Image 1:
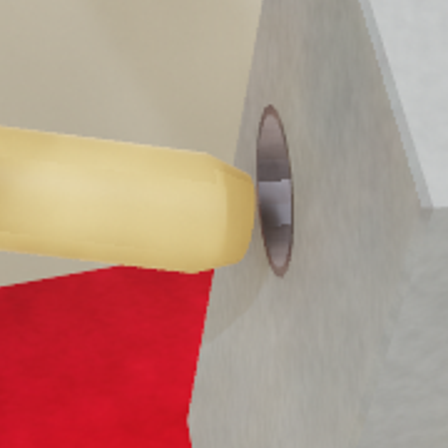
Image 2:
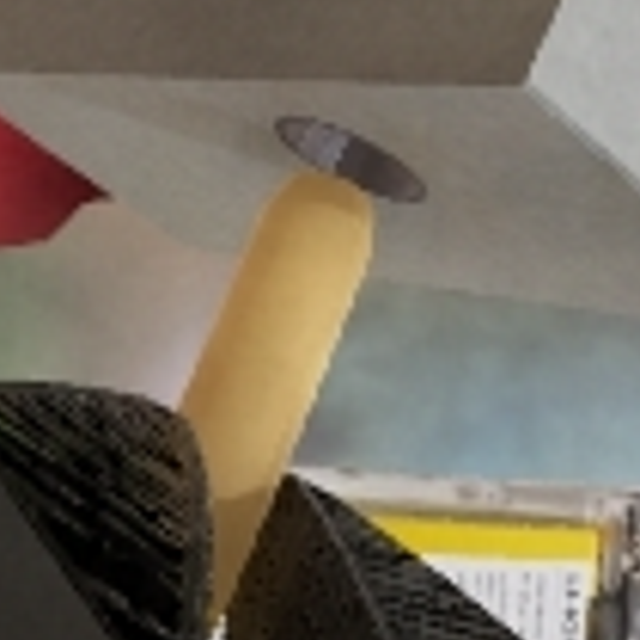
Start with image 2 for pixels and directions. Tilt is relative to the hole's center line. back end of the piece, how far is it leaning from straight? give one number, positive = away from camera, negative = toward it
-12°
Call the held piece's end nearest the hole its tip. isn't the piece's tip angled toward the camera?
no
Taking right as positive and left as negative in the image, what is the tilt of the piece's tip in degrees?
-3°
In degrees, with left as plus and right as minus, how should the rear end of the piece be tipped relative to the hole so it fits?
+3°
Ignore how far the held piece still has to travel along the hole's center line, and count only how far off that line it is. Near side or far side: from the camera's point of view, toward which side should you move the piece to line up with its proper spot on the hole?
Near side
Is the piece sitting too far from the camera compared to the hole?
Yes
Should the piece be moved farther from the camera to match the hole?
No
